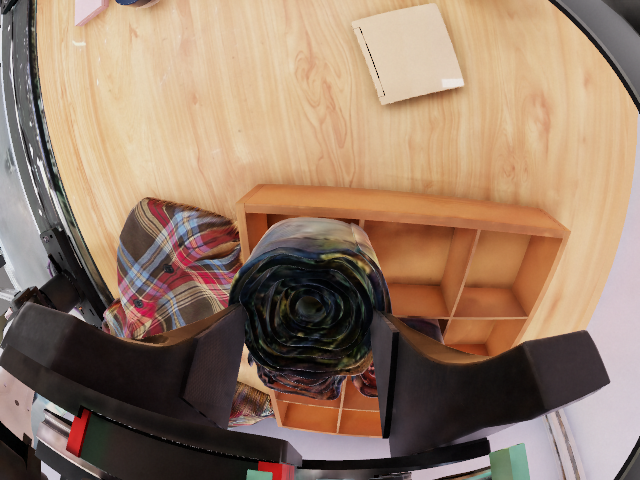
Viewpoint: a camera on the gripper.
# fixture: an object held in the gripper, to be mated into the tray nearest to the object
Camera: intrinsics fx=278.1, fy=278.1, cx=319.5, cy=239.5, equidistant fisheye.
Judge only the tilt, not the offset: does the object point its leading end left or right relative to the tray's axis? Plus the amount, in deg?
left, 3°
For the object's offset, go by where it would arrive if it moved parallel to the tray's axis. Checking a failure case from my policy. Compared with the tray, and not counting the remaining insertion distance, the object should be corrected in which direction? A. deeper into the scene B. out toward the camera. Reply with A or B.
A
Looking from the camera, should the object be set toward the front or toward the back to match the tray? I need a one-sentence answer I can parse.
It should be set toward the back.
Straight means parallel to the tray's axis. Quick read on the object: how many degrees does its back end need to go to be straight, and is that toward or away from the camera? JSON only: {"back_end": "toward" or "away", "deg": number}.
{"back_end": "away", "deg": 10}
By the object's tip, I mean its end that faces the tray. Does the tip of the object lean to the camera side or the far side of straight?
It leans to the far side, by 10°.
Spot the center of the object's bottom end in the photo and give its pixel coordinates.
[315, 272]
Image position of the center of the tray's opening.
[302, 266]
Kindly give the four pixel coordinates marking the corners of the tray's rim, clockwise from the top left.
[245, 211], [361, 218], [352, 312], [256, 301]
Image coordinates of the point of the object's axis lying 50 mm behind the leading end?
[311, 312]
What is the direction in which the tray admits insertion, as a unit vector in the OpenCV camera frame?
[0.14, -0.46, 0.88]
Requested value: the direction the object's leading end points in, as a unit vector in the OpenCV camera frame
[0.04, -0.33, 0.94]
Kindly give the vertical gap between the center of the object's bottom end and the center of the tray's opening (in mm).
10.3 mm
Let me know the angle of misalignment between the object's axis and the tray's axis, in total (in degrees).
10°
